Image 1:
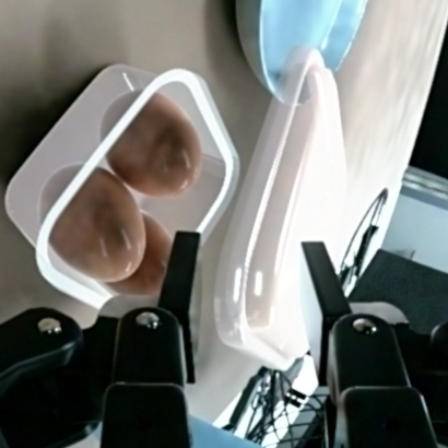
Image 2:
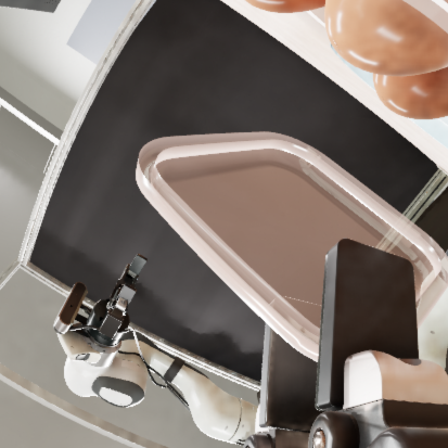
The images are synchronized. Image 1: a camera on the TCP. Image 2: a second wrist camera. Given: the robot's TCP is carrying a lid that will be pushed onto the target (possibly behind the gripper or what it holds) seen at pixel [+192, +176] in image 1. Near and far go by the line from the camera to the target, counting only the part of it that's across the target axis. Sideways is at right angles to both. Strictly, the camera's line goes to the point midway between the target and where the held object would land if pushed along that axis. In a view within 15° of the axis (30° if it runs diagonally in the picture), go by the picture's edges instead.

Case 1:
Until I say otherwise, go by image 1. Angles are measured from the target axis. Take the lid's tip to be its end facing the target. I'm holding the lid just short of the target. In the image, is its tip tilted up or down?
Down
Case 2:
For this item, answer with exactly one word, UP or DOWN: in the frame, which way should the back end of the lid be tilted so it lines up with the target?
DOWN
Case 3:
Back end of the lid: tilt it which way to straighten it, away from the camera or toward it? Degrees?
Toward the camera, 3°
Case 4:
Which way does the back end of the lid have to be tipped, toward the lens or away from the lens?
Toward the lens
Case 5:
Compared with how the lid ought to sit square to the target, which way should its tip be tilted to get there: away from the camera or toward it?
Away from the camera
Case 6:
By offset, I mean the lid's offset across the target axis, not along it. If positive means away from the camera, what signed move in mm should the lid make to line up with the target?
+2.1 mm
